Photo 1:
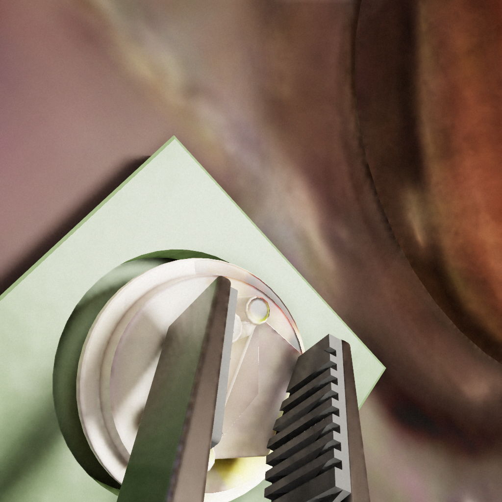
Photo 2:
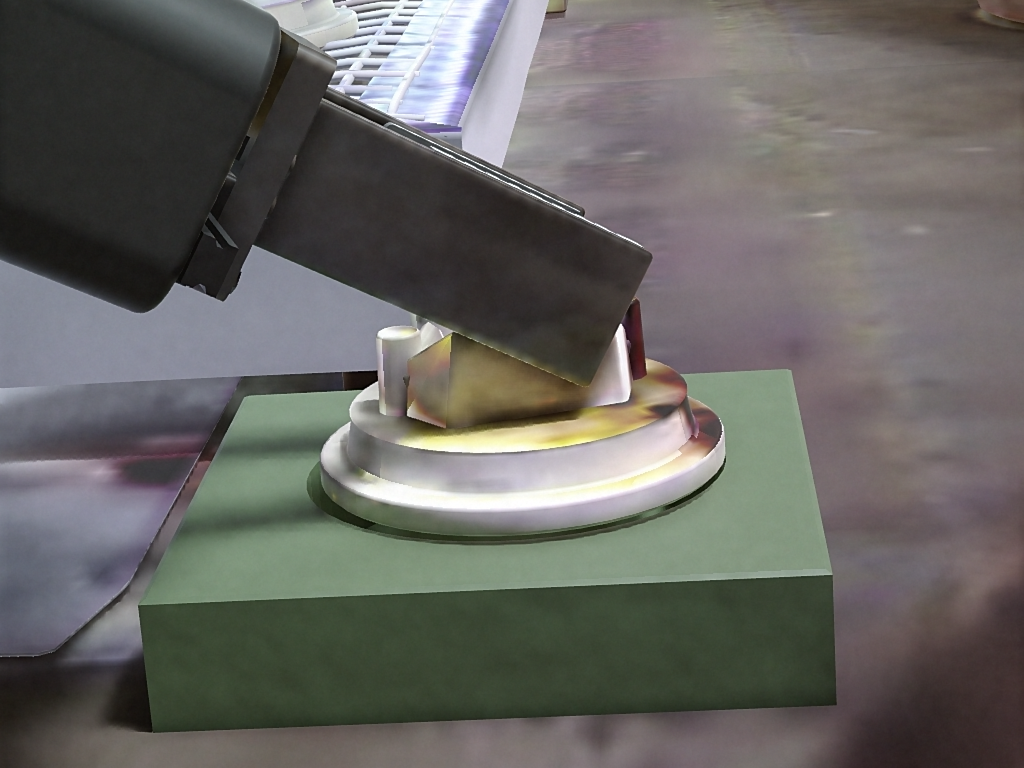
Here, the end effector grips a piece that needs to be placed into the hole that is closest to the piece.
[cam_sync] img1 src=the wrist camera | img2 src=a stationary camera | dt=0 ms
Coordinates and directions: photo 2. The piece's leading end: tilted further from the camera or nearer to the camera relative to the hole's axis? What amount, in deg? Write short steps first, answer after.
If it were straight, the piece would be seen about 71° from end-on
It's seen about 71° from end-on
Its back end leans 71 - 71 = 0°
So: 0°

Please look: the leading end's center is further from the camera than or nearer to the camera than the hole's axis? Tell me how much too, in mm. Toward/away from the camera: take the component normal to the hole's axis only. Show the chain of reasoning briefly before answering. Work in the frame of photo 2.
Photo 2: leading end at [523, 465], hole at [515, 466]
Photo 1: leading end at [198, 378], hole at [183, 373]
Let g be the gap along the axis, d the offset away from photo 2's camera, and s the offset to the right in photo 2
s ≈ 1.3 mm
In photo 2 it looks 0.1 mm out along the axis: 0.95 g + 0.32 d = 0.1
In photo 1 it looks 4.3 mm out along the axis: 0.36 g - 0.8 d + 0.49 s = 4.3
Solving: g = 1.4 mm, d = -3.9 mm
So: Nearer, 3.9 mm

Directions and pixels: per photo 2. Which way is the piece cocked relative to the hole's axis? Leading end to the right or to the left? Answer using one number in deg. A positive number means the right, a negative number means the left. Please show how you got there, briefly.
Leading end at [523, 465]
10 mm back along its center line: [519, 408]
If it were straight, that would be at [519, 408]
The difference has a component of 0.3 px to the left
At about 6.04 px/mm, that's 0.3 / 6.04 = 0.0 mm
Its back end leans asin(0.0 / 10) = 0° that way
So: 0

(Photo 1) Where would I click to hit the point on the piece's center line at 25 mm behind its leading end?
[237, 383]

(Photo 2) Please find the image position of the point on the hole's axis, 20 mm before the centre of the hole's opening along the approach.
[507, 352]

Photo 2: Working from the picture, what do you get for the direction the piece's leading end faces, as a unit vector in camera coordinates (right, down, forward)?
[0.07, 0.95, 0.29]

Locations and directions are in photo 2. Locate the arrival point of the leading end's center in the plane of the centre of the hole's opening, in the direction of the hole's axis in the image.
[523, 473]

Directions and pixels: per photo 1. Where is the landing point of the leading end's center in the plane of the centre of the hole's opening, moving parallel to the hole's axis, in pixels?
[196, 378]

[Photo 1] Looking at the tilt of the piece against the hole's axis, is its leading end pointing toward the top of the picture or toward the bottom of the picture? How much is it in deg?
0°
